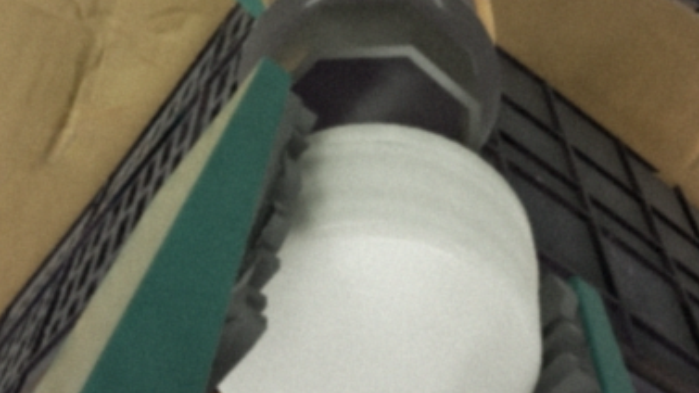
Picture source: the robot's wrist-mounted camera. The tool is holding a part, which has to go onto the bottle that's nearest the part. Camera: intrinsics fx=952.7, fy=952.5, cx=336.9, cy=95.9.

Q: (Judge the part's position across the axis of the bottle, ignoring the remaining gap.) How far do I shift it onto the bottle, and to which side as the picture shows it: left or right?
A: 2 mm to the left
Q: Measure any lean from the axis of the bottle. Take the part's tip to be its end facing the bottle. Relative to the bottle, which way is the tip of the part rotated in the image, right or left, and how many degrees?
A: Right, 4.0 degrees
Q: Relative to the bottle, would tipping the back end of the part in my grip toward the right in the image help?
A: Yes
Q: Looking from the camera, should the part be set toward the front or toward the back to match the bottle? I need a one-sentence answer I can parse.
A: It should be set toward the front.
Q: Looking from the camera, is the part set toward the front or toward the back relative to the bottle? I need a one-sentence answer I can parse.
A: It is set toward the back.
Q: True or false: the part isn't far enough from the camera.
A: False
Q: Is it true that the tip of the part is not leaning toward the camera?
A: No
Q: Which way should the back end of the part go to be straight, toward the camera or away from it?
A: Toward the camera, by 3.0°.
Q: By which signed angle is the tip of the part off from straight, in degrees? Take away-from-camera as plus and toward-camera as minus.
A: -3.0°
